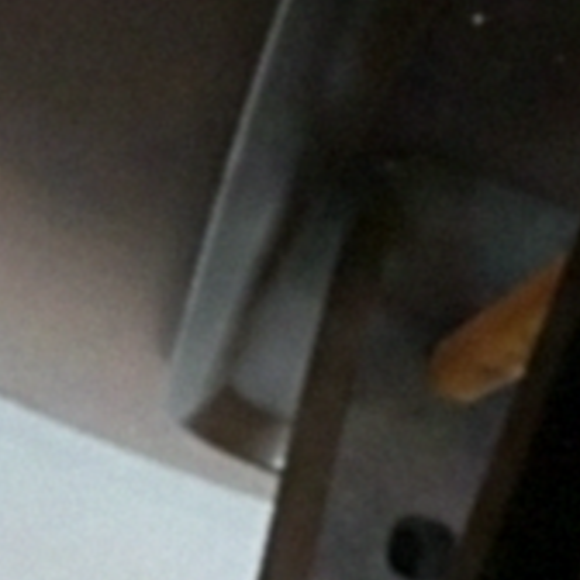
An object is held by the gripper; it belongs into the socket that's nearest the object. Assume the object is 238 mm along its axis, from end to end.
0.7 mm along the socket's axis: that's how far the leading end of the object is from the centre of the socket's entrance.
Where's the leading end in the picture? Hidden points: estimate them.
(453,373)
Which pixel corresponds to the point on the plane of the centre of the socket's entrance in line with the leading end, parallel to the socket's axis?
(452,374)
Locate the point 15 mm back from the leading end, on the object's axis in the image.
(498,346)
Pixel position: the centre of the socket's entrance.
(461,350)
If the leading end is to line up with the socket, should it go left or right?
Right
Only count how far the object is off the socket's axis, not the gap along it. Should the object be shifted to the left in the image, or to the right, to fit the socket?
It should be shifted to the right.
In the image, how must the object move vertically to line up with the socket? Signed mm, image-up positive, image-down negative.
+3.3 mm
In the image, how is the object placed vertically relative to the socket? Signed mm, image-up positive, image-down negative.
-3.3 mm
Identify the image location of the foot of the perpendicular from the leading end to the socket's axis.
(462,348)
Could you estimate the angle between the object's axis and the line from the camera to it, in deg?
22.9°
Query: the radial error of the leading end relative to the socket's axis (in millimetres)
3.4 mm
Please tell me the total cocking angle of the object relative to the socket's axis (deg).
0.9°
